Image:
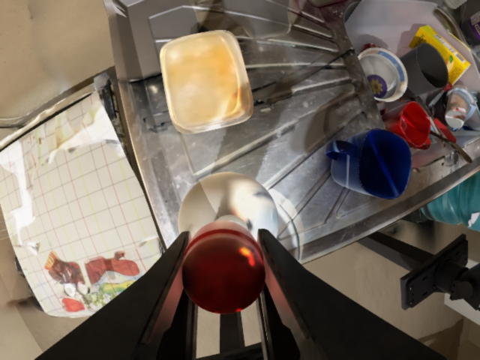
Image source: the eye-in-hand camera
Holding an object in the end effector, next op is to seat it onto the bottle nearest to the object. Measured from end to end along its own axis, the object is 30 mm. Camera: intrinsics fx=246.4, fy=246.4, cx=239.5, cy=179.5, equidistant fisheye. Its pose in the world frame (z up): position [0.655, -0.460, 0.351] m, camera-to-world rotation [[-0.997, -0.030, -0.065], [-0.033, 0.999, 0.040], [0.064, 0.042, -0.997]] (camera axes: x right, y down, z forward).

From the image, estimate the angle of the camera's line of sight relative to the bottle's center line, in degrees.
16.7°
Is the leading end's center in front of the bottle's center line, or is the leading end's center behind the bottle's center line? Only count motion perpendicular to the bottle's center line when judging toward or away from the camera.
in front
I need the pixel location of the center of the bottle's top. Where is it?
(230,241)
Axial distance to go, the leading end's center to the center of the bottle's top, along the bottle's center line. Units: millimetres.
28.4 mm
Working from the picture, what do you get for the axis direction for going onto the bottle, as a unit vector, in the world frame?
[0.00, 0.00, -1.00]
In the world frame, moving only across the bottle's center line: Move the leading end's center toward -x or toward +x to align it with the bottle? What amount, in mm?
-x, 3.5 mm
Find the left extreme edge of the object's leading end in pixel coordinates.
(189,254)
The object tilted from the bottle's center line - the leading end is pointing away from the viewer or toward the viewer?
away
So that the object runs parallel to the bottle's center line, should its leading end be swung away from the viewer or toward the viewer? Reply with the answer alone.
toward
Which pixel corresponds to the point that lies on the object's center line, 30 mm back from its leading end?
(223,280)
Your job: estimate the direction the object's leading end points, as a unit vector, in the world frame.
[0.00, 0.07, -1.00]
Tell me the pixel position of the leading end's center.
(223,253)
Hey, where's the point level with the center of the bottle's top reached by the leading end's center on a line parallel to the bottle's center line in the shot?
(223,235)
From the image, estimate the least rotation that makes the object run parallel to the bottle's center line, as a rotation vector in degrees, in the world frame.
[-4, 0, 0]
